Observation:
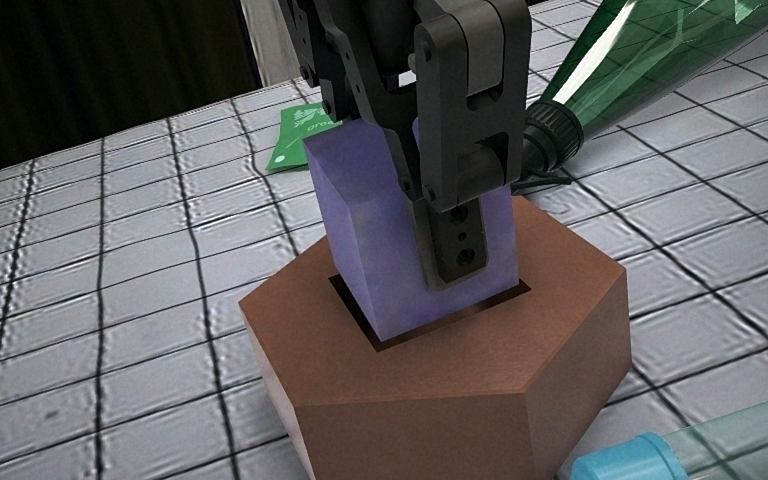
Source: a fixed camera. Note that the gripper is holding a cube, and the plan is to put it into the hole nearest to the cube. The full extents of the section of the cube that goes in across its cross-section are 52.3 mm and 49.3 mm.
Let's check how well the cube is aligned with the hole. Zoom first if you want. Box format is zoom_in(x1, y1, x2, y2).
zoom_in(260, 50, 690, 480)
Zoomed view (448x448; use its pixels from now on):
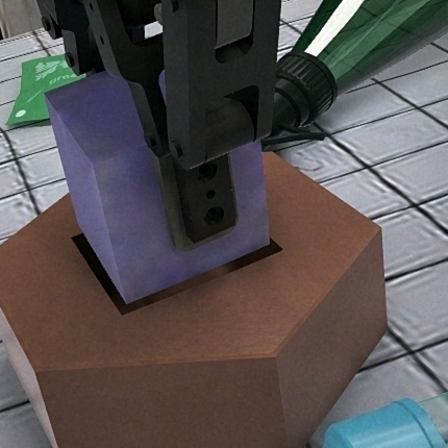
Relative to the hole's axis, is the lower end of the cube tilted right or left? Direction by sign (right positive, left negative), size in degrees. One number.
0
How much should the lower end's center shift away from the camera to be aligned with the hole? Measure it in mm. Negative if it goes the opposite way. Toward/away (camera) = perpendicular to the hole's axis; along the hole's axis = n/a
-0.1
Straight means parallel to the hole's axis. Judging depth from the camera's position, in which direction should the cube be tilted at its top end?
Away from the camera's position
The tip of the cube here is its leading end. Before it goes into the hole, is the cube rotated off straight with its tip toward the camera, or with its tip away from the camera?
It's rotated with its tip away from the camera.
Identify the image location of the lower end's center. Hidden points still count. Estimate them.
[167, 233]
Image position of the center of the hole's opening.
[169, 244]
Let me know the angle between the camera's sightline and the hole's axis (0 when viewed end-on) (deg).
57
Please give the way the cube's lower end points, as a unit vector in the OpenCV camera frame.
[0.17, 0.79, 0.58]
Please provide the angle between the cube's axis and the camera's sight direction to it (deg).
52
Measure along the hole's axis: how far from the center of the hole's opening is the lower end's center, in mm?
4.2 mm
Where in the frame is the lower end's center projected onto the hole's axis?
[167, 234]
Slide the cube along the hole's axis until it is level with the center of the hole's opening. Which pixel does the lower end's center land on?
[169, 244]
